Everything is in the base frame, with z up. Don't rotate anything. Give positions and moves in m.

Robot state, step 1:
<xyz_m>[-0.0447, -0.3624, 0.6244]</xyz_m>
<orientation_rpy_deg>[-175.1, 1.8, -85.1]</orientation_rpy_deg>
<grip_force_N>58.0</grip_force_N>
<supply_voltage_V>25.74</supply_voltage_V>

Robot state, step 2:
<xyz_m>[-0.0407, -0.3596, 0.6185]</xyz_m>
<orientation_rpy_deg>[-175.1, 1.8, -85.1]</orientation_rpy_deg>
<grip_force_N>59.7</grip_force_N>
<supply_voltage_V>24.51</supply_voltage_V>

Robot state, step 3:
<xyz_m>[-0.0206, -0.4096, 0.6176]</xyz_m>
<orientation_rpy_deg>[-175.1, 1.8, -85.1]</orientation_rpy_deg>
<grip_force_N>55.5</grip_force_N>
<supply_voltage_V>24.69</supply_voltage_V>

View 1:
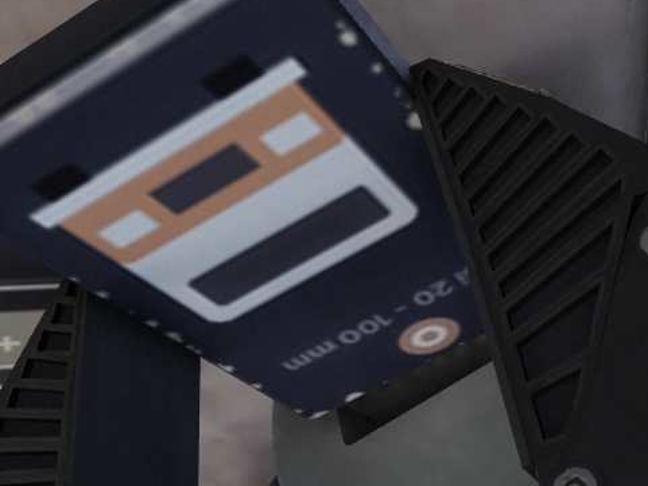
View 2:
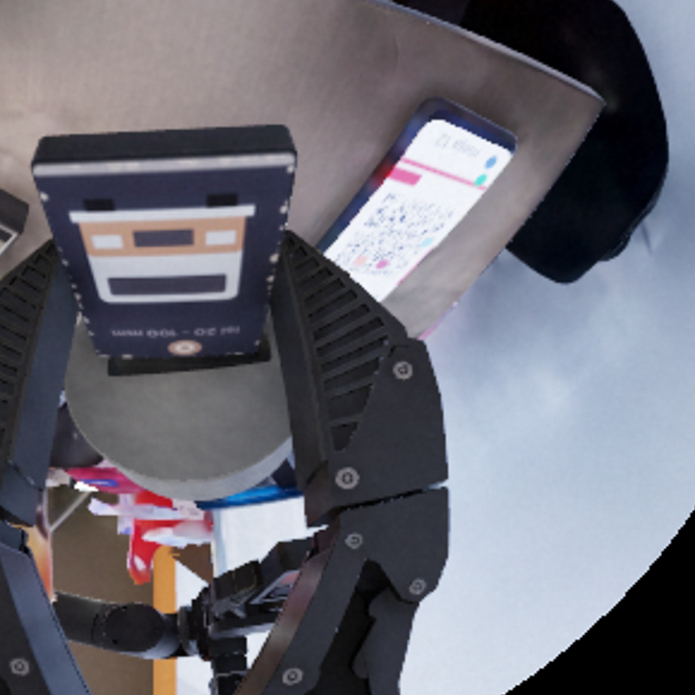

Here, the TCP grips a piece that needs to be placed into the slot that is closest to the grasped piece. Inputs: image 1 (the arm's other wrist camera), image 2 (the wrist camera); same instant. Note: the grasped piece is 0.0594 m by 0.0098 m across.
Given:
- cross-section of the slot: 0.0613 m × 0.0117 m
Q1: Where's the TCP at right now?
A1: [-0.0206, -0.4096, 0.6176]
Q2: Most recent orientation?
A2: [-175.1, 1.8, -85.1]
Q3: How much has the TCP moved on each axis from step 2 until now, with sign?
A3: [0.0201, -0.0500, -0.0009]
